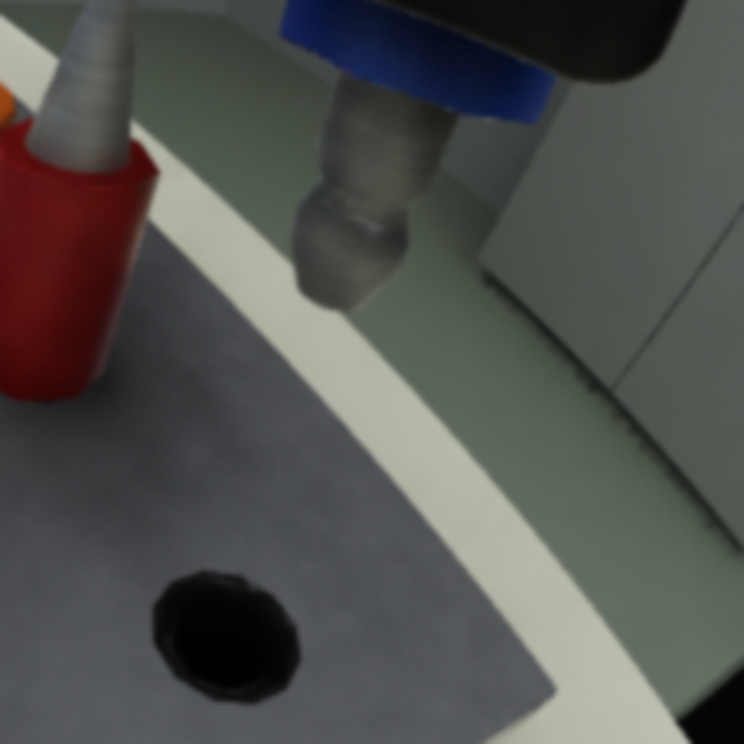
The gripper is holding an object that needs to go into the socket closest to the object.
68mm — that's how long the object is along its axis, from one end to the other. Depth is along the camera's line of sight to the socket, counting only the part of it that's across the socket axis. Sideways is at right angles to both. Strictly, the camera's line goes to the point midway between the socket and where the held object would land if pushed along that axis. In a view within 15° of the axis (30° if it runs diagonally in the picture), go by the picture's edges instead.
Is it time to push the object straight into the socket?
Not yet. Swing the object's rear end 5° right, pivoting on its lower end. Shift the object 5.5 mm right and 3.8 mm to the near side. Then guide it straight in.
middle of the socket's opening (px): (227, 634)
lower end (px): (328, 295)
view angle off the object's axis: 62°
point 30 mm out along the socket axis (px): (358, 406)
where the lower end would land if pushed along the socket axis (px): (192, 582)
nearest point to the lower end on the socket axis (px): (386, 354)
